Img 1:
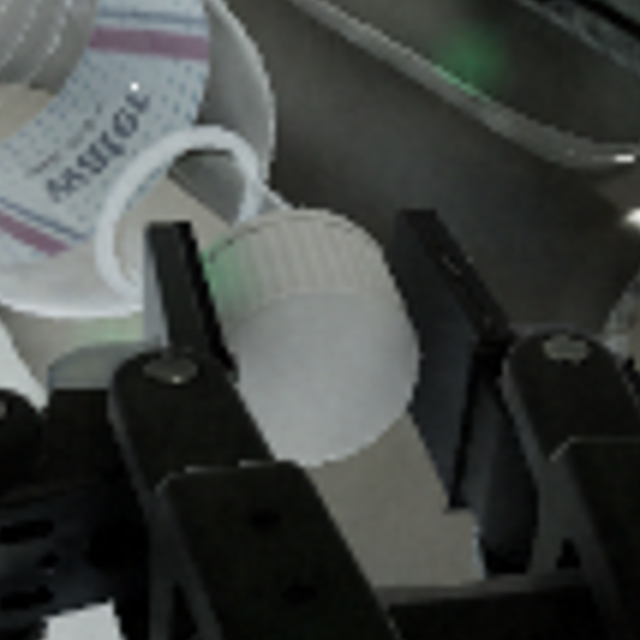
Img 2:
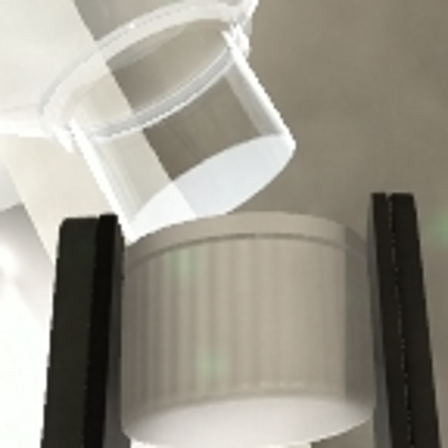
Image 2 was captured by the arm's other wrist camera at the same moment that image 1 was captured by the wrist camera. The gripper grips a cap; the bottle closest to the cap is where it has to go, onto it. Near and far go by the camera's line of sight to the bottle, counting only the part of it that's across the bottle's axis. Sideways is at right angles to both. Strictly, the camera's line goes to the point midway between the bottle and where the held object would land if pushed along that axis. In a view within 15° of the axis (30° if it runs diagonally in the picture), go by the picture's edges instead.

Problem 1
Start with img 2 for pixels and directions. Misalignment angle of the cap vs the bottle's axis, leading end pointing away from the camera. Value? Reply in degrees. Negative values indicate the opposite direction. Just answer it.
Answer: 8

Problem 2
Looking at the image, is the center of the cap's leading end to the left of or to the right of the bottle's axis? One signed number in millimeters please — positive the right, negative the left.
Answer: -0.7

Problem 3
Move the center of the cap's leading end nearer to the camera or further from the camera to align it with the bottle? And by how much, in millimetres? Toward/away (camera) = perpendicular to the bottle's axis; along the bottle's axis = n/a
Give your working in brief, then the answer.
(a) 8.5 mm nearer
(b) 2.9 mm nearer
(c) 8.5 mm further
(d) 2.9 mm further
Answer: Img 2: leading end at (244, 257), bottle at (213, 191)
Img 1: leading end at (286, 300), bottle at (249, 278)
Let g be the gap along the axis, d the offset away from img 2's camera, and s the offset to the right in img 2
s ≈ -0.7 mm
In img 2 it looks 8.2 mm out along the axis: 0.95 g + 0.3 d = 8.2
In img 1 it looks -1.1 mm across the axis (down is positive): 0.57 d - 0.82 s = -1.1
Solving: g = 9.6 mm, d = -2.9 mm
=> d

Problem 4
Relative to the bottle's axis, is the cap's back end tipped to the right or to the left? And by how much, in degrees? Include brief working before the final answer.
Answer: Leading end at (244, 257)
10 mm back along its center line: (247, 347)
If it were straight, that would be at (289, 335)
The difference has a component of 41.9 px to the left
At about 9.43 px/mm, that's 41.9 / 9.43 = 4.4 mm
Its back end leans asin(4.4 / 10) = 26° that way, so its leading end points to the right
=> 26° left
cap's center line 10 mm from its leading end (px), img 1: (300, 344)
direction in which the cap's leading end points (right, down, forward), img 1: [-0.04, -0.40, 0.91]
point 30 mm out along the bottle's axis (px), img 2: (345, 420)
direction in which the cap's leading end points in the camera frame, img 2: [-0.09, -0.84, 0.54]
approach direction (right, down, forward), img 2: [-0.53, -0.76, 0.38]
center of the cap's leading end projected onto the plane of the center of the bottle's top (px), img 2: (204, 188)
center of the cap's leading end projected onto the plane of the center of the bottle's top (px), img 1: (244, 263)

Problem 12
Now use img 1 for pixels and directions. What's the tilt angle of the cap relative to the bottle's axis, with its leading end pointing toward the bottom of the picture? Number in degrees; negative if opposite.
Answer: -17

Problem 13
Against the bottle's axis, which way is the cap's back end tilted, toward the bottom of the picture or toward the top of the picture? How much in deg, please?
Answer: 17° down
